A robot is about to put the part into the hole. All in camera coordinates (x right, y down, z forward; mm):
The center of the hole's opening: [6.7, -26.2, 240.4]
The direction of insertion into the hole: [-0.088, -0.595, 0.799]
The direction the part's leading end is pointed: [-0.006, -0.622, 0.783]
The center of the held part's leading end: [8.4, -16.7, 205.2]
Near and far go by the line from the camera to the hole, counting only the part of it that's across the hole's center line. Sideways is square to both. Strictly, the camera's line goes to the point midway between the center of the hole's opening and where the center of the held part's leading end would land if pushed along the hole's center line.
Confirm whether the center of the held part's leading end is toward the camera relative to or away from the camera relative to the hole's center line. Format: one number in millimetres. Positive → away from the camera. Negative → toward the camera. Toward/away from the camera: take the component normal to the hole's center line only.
-13.4

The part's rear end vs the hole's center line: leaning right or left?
Left

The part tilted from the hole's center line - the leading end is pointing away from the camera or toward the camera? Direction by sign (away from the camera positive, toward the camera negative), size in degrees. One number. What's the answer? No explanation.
-1
